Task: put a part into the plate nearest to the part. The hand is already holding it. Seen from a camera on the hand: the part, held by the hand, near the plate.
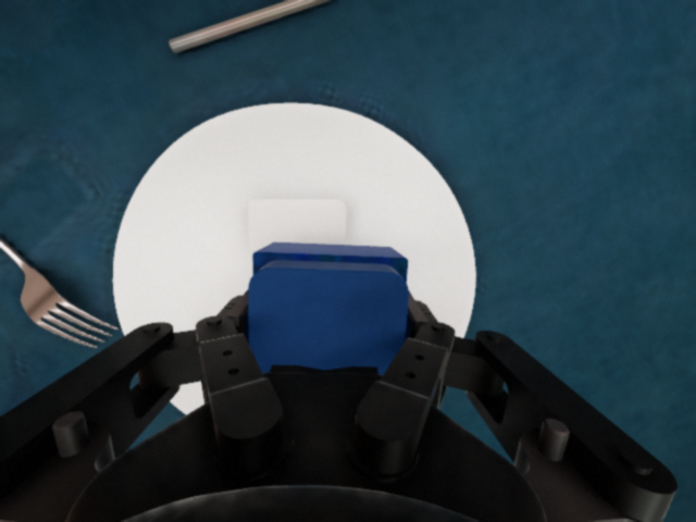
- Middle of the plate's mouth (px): (299, 295)
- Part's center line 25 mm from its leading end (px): (329, 318)
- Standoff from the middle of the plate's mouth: 0.66 cm
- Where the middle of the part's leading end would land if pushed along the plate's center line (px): (330, 298)
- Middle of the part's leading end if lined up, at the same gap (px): (297, 298)
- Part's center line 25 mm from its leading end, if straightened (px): (329, 318)
